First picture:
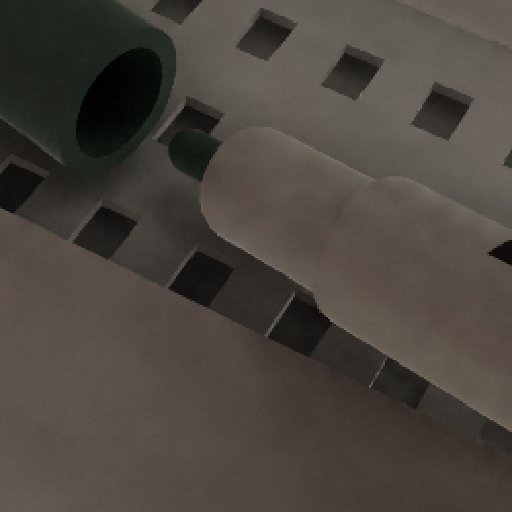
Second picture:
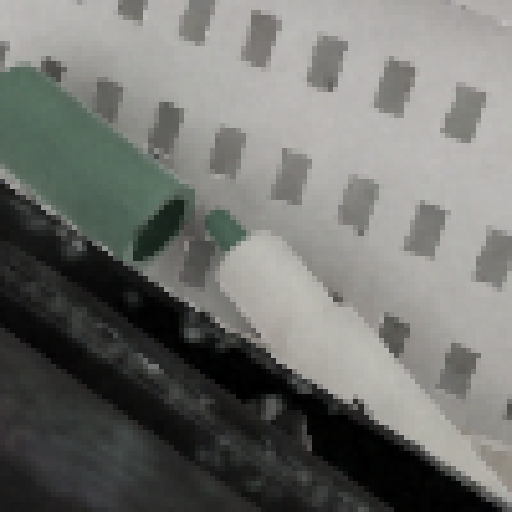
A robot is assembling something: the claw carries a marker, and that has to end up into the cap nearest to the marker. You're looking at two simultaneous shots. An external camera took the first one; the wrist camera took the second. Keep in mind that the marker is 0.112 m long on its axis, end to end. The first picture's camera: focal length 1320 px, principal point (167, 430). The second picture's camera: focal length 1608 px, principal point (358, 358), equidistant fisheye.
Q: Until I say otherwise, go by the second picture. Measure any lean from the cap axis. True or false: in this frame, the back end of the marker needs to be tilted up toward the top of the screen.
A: True
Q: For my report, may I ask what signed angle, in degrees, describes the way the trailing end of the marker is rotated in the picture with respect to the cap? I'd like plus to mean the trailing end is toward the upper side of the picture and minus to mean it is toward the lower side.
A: -11°
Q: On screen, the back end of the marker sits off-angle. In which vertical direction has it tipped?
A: Down
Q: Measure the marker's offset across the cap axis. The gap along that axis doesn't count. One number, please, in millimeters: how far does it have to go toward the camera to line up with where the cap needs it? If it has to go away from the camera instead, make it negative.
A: +3.1 mm
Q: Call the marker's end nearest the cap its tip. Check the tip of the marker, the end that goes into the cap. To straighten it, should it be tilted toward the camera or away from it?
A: Toward the camera
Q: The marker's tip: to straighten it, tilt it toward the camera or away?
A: Toward, by 11°.
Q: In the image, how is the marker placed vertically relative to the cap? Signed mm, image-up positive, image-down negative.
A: +5.8 mm
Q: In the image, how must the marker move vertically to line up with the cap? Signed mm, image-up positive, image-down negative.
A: -5.8 mm
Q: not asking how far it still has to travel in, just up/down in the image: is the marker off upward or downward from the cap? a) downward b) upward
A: b
